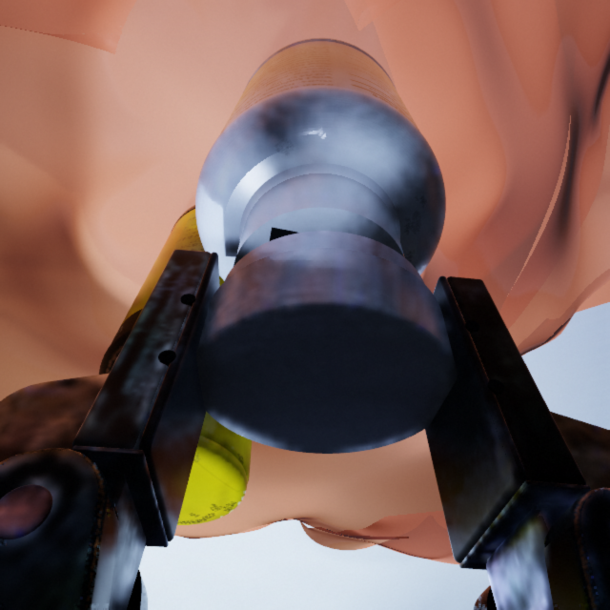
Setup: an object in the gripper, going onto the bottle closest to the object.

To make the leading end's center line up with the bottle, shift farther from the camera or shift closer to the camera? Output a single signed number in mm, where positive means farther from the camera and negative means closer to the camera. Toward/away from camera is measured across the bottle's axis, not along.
-2
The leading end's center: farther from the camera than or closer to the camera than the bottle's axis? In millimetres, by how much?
2 mm farther
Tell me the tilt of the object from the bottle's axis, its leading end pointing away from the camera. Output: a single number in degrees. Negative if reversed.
-7
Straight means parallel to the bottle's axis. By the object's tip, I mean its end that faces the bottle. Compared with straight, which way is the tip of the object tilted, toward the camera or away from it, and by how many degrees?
Toward the camera, 7°
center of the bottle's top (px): (319, 287)
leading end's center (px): (323, 315)
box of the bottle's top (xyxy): [231, 206, 408, 350]
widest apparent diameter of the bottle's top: 177 px
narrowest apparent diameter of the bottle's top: 143 px
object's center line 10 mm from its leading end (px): (322, 360)
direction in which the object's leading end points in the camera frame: [0.04, -0.71, 0.70]
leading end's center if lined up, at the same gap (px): (319, 305)
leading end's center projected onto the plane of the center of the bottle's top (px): (322, 297)
